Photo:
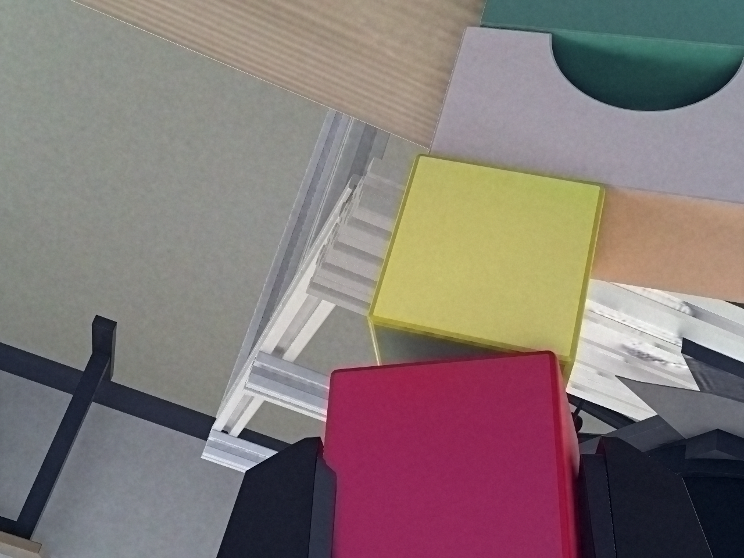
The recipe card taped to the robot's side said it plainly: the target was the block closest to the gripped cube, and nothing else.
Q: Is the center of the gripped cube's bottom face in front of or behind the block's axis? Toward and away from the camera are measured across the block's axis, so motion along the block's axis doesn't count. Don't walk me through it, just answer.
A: In front
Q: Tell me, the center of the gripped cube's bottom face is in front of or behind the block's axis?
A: In front
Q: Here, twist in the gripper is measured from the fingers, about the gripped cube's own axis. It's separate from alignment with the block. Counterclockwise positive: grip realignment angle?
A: -12°
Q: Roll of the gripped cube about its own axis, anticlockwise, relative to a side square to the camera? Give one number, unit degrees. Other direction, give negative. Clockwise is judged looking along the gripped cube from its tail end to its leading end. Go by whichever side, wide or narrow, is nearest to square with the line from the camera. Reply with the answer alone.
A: 12
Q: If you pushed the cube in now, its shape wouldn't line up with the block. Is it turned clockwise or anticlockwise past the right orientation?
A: It's turned anticlockwise past it.
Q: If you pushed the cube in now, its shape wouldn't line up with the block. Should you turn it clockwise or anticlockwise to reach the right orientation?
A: Turn it clockwise.
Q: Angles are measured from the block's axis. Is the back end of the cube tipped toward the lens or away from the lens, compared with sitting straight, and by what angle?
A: Toward the lens, 7°
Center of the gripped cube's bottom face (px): (460, 403)
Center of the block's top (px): (466, 380)
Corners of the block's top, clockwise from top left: (363, 319), (575, 363), (553, 433), (381, 393)
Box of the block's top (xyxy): [363, 319, 575, 433]
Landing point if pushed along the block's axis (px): (468, 368)
